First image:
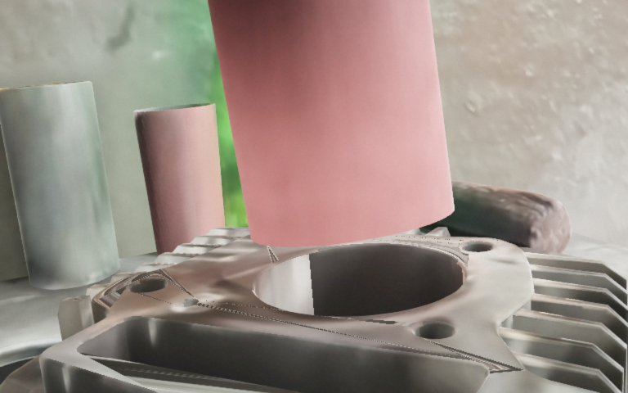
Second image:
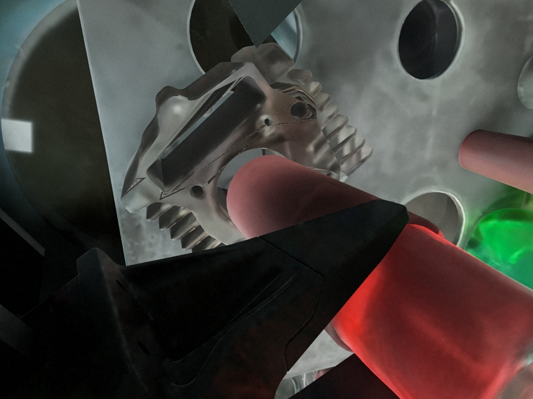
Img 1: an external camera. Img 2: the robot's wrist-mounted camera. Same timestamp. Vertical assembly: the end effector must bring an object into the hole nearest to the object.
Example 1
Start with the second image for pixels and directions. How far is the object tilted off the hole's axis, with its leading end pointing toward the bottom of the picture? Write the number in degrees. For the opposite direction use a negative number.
2
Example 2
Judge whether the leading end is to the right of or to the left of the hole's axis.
Right
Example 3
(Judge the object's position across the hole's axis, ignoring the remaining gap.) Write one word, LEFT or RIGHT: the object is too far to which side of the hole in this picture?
RIGHT
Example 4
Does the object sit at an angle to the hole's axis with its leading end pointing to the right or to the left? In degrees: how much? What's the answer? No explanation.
Left, 6°
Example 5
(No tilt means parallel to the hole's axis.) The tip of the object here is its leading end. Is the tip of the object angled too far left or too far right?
Too far left
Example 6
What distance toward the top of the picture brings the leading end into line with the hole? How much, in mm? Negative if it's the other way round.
0.0
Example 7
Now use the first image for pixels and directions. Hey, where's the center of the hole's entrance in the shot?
[358, 274]
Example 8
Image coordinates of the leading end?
[351, 220]
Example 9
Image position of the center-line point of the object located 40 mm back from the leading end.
[324, 42]
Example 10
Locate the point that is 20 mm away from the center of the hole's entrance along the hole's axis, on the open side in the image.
[352, 188]
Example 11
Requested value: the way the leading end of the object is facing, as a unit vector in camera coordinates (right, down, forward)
[0.16, 0.98, 0.13]
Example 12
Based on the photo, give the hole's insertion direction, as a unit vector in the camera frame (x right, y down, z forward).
[0.08, 0.98, 0.21]
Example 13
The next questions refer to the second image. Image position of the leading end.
[267, 197]
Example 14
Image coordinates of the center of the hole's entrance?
[258, 190]
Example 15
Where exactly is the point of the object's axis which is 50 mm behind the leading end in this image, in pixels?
[314, 231]
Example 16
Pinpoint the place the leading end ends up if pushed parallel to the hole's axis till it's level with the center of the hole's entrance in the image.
[261, 189]
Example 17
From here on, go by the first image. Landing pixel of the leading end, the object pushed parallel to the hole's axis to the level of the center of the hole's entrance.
[355, 272]
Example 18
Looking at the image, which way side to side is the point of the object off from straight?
Right
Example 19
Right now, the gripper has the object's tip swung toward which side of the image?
Right
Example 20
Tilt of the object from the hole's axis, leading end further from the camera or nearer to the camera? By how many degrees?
Nearer, 4°
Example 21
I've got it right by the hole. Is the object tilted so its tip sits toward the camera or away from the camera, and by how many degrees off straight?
Tip toward the camera, 4°
